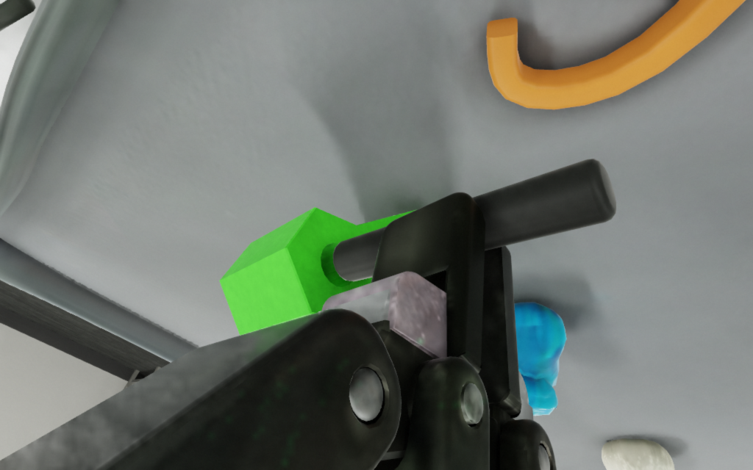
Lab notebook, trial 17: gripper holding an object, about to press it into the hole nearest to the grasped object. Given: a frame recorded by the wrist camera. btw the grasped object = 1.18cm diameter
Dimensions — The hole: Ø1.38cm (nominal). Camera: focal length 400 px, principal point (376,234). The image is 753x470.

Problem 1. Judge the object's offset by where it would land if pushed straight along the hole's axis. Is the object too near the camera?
Yes

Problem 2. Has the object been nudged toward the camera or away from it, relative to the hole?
Toward it

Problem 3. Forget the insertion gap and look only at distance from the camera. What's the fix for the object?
Move it away from the camera.

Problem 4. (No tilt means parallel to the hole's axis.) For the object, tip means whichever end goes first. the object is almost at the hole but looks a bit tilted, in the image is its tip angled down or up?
its tip is angled up.

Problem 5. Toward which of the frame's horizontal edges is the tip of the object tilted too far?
Toward the top edge

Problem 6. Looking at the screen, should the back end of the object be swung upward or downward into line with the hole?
upward
